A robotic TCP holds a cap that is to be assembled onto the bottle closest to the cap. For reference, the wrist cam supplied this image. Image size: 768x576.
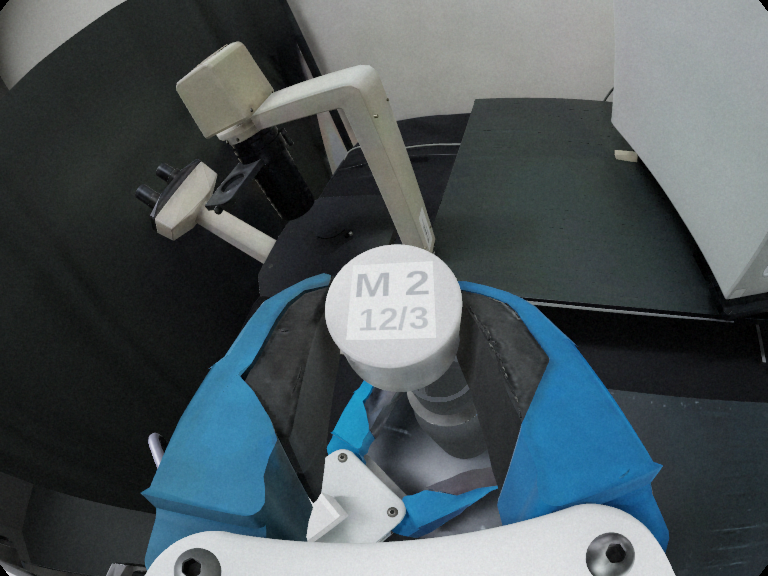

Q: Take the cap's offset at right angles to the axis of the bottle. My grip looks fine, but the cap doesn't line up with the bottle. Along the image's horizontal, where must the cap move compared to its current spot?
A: To the right of it.

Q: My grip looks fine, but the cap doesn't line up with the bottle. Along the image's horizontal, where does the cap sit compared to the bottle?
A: To the left of it.

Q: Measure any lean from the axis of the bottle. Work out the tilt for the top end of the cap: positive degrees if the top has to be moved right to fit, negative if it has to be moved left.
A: -5.9°

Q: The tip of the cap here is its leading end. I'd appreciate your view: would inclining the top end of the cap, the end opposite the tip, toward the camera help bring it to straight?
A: No

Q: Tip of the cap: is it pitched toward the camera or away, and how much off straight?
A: Away, 9.5°
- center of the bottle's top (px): (441, 364)
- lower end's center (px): (401, 334)
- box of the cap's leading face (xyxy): [344, 284, 459, 391]
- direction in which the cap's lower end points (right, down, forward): [0.15, 0.50, 0.86]
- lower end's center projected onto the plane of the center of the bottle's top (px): (421, 371)
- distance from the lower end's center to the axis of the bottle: 9.2 mm
